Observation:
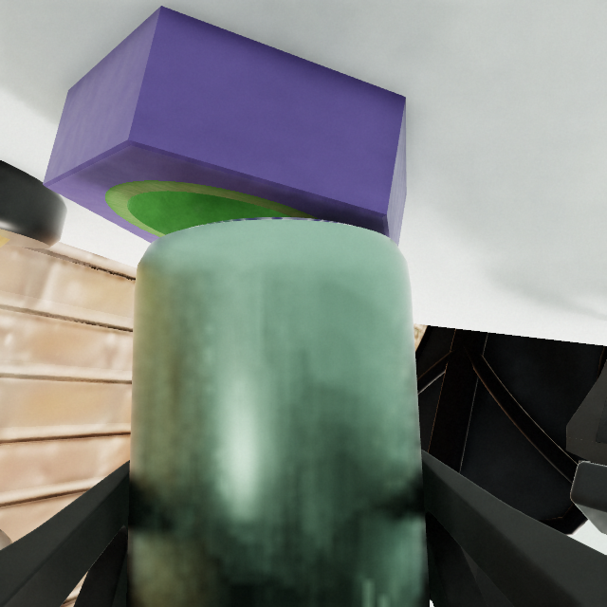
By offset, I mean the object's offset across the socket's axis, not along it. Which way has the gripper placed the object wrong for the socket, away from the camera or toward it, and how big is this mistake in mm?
Toward the camera, 34.7 mm.

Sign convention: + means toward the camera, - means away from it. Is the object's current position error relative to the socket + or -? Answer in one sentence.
The error is +.

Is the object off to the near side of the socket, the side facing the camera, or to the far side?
near

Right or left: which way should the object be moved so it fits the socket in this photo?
left

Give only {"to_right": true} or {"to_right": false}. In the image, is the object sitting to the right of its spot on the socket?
{"to_right": true}

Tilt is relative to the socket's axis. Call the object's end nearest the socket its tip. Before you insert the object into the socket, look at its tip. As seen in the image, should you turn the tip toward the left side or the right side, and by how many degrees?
The right side, 11.6 degrees

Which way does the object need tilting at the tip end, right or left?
Right
